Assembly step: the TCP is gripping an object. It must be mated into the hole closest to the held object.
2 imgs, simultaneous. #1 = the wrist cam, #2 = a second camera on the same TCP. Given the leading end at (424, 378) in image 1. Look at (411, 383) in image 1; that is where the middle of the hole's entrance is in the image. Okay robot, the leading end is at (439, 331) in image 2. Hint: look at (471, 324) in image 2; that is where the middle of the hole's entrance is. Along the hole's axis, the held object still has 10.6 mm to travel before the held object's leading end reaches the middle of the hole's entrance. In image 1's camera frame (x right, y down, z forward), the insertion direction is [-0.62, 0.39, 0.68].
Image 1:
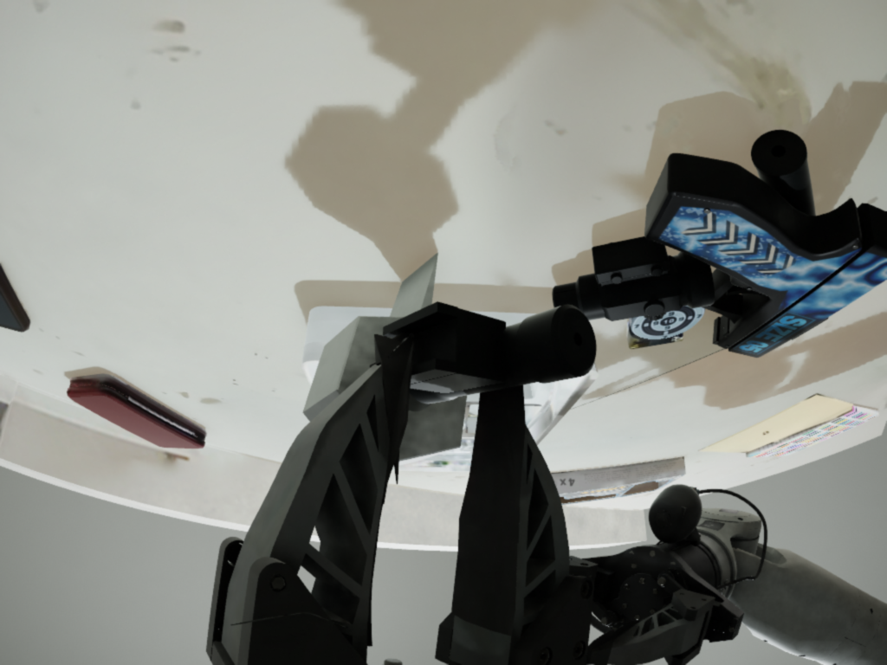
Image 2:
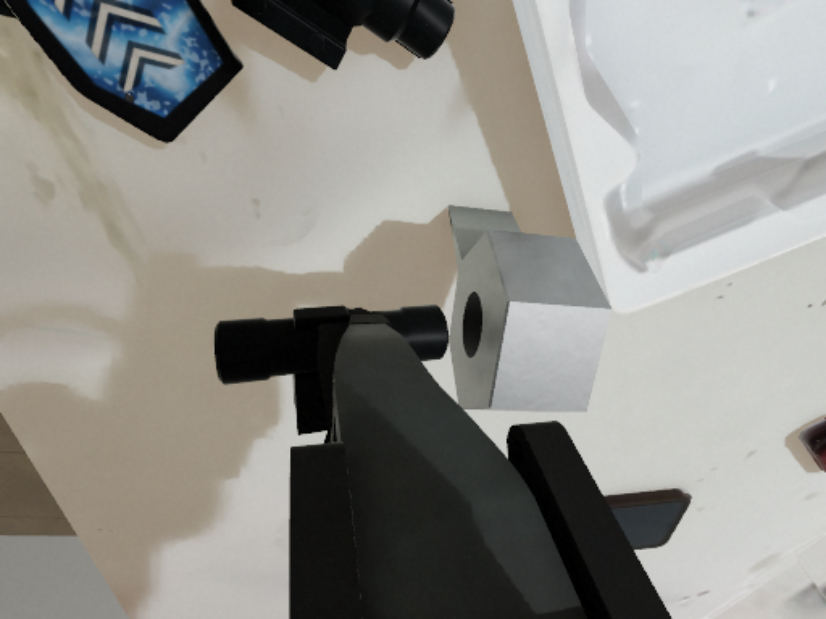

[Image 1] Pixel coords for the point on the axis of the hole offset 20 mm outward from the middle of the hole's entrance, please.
(446, 363)
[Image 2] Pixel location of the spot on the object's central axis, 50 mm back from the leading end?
(272, 347)
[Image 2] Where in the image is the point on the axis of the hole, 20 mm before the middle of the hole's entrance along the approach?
(410, 320)
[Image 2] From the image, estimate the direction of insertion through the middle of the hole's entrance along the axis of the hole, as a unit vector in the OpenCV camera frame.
[0.99, 0.07, 0.16]
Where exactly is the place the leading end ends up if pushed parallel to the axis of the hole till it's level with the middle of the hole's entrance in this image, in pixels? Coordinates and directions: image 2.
(471, 333)
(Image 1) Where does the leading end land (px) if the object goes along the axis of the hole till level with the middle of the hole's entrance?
(406, 388)
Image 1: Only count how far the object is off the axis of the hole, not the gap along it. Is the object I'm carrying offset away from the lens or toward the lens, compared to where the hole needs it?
It's offset toward the lens.
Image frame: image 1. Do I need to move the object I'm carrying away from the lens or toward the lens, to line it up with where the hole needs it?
I need to move it away from the lens.
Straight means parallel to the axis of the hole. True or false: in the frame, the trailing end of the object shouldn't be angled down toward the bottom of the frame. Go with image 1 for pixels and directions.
True
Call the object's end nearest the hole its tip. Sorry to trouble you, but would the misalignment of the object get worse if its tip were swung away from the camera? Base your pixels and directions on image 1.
Yes
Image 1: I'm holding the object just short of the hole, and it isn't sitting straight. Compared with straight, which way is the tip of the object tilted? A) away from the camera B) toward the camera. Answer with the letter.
A
